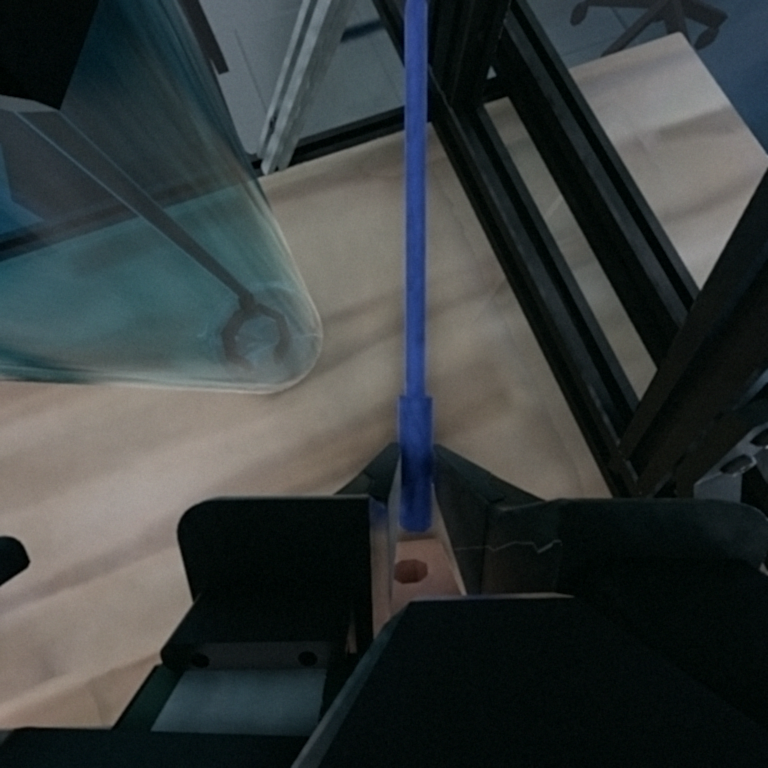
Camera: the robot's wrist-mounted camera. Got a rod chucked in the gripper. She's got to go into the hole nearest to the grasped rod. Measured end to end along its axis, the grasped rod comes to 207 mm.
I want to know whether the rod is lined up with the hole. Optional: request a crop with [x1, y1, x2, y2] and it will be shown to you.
[310, 390, 510, 590]
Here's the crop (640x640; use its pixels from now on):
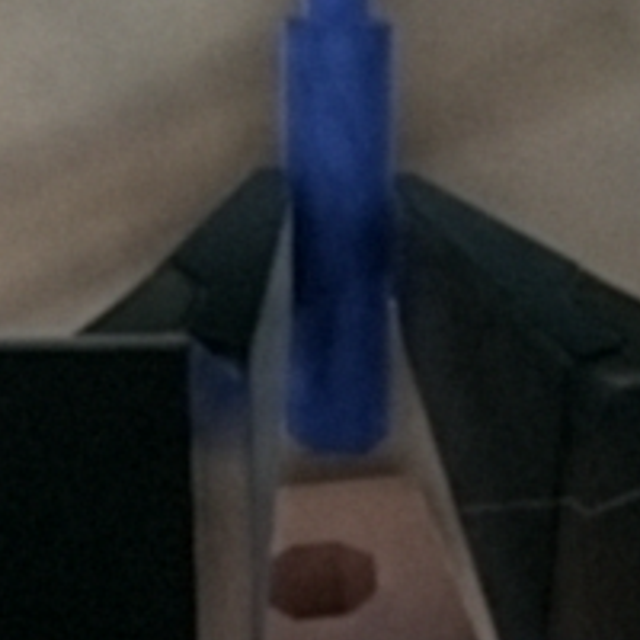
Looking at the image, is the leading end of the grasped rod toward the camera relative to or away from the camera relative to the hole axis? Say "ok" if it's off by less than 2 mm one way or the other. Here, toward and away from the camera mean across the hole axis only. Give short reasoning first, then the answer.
Leading end at [335, 422], hole at [318, 577]
Gap along the axis ≈ 17.0 mm
Pushed straight in, it lands at [352, 558]
Its miss has a component of 15.8 px away from the camera
Scale that way ≈ 4.74 px/mm
Offset = 15.8 / 4.74 = 3.3 mm
So: away
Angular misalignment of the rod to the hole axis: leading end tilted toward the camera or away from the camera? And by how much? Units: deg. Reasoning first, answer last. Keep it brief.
If it were straight, the rod would be seen about 68° from end-on
It's seen about 57° from end-on
Its rear end leans 68 - 57 = 11° toward the camera, so its leading end points away from the camera
So: away, 11°
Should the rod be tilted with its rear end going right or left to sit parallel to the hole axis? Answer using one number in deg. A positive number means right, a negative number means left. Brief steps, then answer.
Leading end at [335, 422]
50 mm back along its center line: [336, 57]
If it were straight, that would be at [290, 55]
The difference has a component of 41.4 px right
At about 7.26 px/mm, that's 41.4 / 7.26 = 5.7 mm
Its rear end leans asin(5.7 / 50) = 7° that way, so its leading end points left
So: -7
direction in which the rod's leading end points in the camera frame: [0.01, 1.00, 0.06]
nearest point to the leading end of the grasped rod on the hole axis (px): [302, 436]
